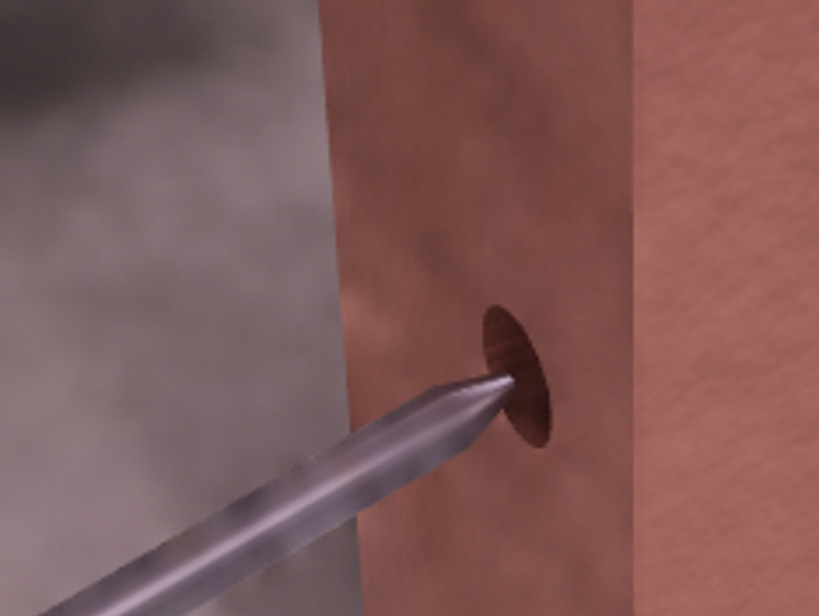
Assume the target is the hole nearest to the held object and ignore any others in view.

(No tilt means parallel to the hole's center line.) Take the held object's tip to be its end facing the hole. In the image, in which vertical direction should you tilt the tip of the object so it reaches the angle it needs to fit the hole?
Down
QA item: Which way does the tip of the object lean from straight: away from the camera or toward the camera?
The tip leans 5° toward the camera.
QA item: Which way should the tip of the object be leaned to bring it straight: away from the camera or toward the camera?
The tip should be leaned 5° away from the camera.
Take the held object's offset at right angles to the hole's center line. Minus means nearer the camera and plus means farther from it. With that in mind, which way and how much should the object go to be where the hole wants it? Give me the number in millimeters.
+4.7 mm
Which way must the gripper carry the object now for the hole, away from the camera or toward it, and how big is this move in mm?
Away from the camera, 4.7 mm.
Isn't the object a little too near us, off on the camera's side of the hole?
Yes
